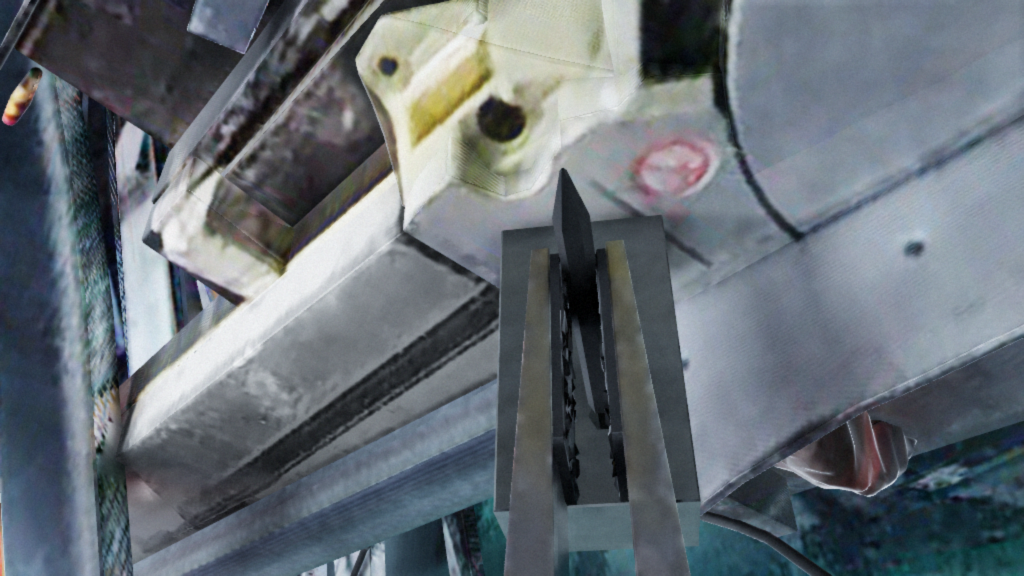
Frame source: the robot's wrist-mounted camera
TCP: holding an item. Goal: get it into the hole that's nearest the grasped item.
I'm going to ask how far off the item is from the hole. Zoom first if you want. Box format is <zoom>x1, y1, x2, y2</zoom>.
<zoom>560, 330, 670, 440</zoom>
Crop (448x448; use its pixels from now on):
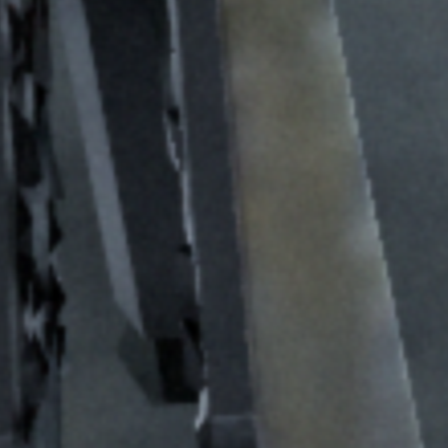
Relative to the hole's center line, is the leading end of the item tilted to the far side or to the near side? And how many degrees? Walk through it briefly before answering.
Leading end at [170, 297]
30 mm back along its center line: [133, 73]
If it were straight, that would be at [134, 65]
The difference has a component of 7.7 px to the near side
At about 13.32 px/mm, that's 7.7 / 13.32 = 0.6 mm
Its back end leans asin(0.6 / 30) = 1° that way, so its leading end points to the far side
So: far side, 1°
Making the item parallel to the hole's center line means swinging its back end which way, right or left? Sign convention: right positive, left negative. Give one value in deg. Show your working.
Leading end at [170, 297]
30 mm back along its center line: [133, 73]
If it were straight, that would be at [134, 65]
The difference has a component of 2.6 px left
At about 15.92 px/mm, that's 2.6 / 15.92 = 0.2 mm
Its back end leans asin(0.2 / 30) = 0° that way
So: 0
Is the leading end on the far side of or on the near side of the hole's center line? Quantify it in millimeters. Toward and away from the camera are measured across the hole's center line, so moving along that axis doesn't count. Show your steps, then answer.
Leading end at [170, 297], hole at [185, 345]
Gap along the axis ≈ 0.9 mm
Pushed straight in, it lands at [171, 304]
Its miss has a component of 42.5 px to the far side
Scale that way ≈ 12.67 px/mm
Offset = 42.5 / 12.67 = 3.4 mm
So: far side, 3.4 mm
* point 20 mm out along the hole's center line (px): [163, 198]
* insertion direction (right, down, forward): [0.16, 0.60, 0.78]
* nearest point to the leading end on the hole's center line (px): [184, 338]
